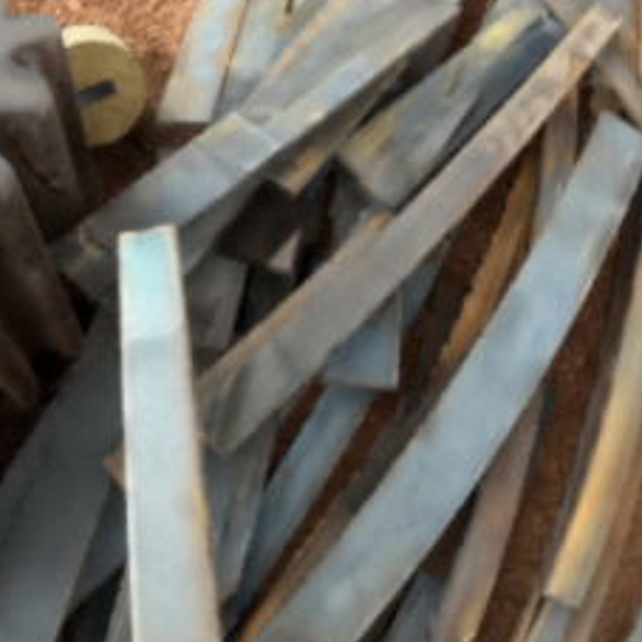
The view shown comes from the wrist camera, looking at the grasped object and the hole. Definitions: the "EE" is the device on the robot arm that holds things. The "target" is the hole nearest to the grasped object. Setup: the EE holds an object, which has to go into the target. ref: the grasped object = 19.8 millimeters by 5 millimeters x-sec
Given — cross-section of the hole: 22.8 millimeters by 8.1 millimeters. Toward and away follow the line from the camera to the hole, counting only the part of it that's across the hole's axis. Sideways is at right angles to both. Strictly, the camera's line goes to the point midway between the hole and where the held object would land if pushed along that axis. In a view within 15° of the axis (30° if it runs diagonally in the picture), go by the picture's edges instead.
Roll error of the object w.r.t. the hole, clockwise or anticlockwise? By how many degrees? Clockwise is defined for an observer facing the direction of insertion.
clockwise, 5°
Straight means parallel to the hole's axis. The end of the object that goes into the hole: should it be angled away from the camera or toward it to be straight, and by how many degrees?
Away from the camera, 9°
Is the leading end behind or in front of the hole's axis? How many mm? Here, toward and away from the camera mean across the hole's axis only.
behind, 5.3 mm
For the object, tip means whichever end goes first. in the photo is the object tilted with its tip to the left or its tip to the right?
right
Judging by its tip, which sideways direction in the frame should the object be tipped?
Left
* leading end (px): [147, 234]
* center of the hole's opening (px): [91, 94]
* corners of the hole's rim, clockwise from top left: [67, 96], [110, 79], [115, 92], [73, 110]
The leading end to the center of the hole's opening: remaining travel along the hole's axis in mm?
Hard to tell at this size: about 107 to 141 mm. A closer look would settle it.
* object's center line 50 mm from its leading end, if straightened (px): [187, 327]
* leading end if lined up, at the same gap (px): [148, 219]
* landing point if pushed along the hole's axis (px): [91, 105]
